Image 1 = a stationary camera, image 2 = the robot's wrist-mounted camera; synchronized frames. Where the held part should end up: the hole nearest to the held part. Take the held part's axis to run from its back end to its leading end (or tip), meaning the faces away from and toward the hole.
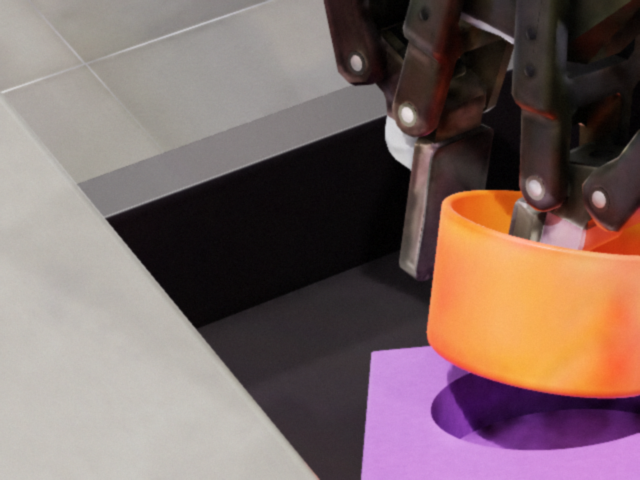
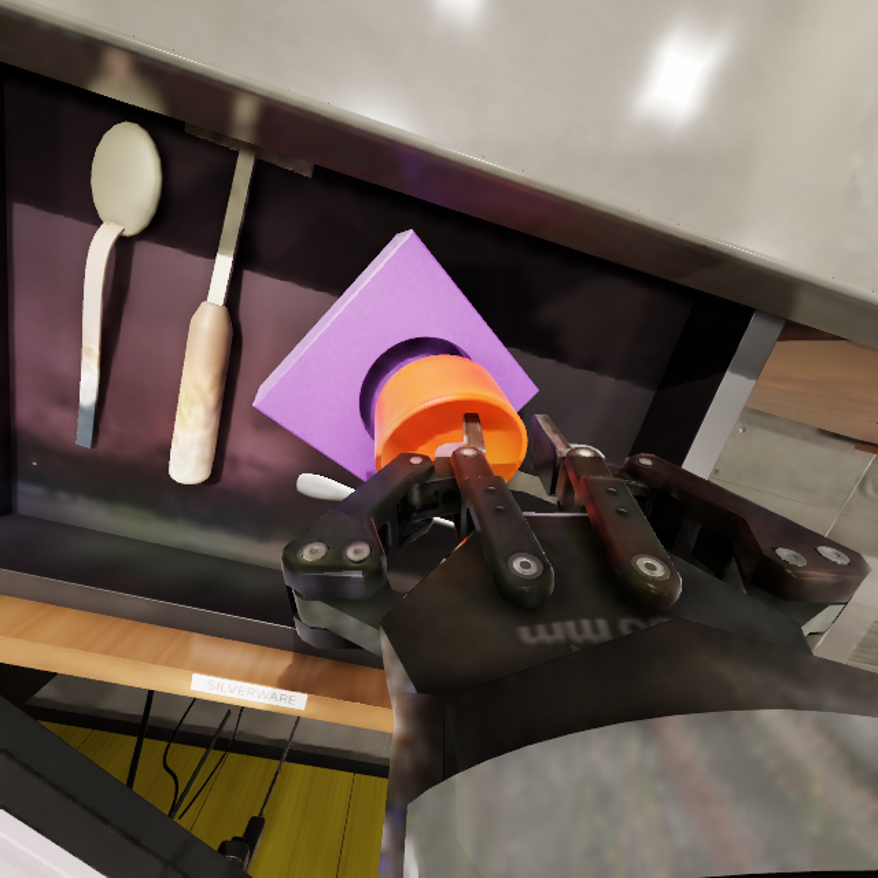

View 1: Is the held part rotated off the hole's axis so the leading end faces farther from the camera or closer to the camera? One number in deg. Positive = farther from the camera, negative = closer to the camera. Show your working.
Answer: If it were straight, the held part would be seen about 69° from end-on
It's seen about 75° from end-on
Its back end leans 75 - 69 = 6° farther from the camera, so its leading end points closer to the camera
Answer: -6
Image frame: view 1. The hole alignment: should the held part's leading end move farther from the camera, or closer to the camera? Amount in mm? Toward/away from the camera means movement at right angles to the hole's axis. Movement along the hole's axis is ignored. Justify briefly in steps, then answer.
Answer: View 1: leading end at [545, 362], hole at [558, 398]
View 2: leading end at [437, 409], hole at [423, 401]
Let g be the gap along the axis, d the offset away from view 1's camera, and s the offset to the right in view 1
s ≈ -2.3 mm
In view 1 it looks 8.6 mm out along the axis: 0.93 g + 0.38 d = 8.6
In view 2 it looks 6.8 mm out along the axis: 0.43 g + 0.9 d + 0.11 s = 6.8
Solving: g = 7.5 mm, d = 4.2 mm
Answer: closer, 4.2 mm
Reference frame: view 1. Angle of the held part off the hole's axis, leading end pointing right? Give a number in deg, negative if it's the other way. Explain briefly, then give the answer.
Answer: Leading end at [545, 362]
20 mm back along its center line: [559, 280]
If it were straight, that would be at [537, 282]
The difference has a component of 22.3 px right
At about 4.32 px/mm, that's 22.3 / 4.32 = 5.2 mm
Its back end leans asin(5.2 / 20) = 15° that way, so its leading end points left
Answer: -15
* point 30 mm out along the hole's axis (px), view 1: [546, 278]
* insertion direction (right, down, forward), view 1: [0.12, 0.94, 0.31]
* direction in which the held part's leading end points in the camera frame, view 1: [-0.15, 0.96, 0.23]
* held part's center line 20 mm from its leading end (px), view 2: [446, 437]
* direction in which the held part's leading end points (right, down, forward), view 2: [-0.18, -0.64, 0.75]
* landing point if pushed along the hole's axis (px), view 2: [433, 403]
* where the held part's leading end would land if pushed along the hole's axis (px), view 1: [548, 392]
